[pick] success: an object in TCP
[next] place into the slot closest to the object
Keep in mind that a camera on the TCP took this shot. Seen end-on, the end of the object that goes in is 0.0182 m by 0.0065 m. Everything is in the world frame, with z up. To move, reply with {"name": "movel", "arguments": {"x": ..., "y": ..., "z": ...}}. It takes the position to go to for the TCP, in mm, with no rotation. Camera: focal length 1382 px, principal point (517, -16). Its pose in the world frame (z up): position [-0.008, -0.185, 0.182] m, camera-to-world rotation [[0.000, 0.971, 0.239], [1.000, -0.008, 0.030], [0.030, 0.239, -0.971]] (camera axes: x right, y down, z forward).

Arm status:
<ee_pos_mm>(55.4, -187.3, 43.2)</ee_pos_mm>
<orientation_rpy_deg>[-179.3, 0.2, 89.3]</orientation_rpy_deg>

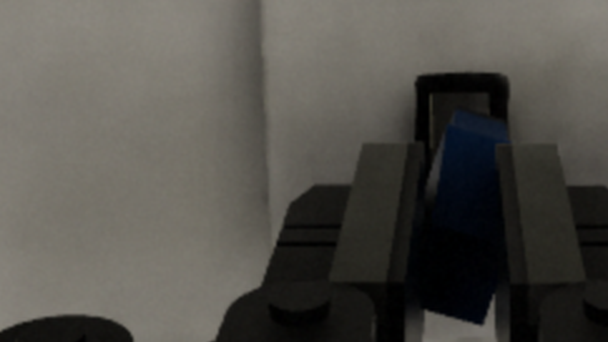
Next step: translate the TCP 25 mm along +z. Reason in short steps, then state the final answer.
Now at (55.4, -187.3, 43.2)
Move by (0.0, 0.0, 25.0)
x: 55.4 + 0.0 = 55.4
y: -187.3 + 0.0 = -187.3
z: 43.2 + 25.0 = 68.2
So: {"name": "movel", "arguments": {"x": 55.4, "y": -187.3, "z": 68.2}}

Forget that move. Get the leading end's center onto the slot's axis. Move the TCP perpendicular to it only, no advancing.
{"name": "movel", "arguments": {"x": 55.9, "y": -187.1, "z": 43.2}}
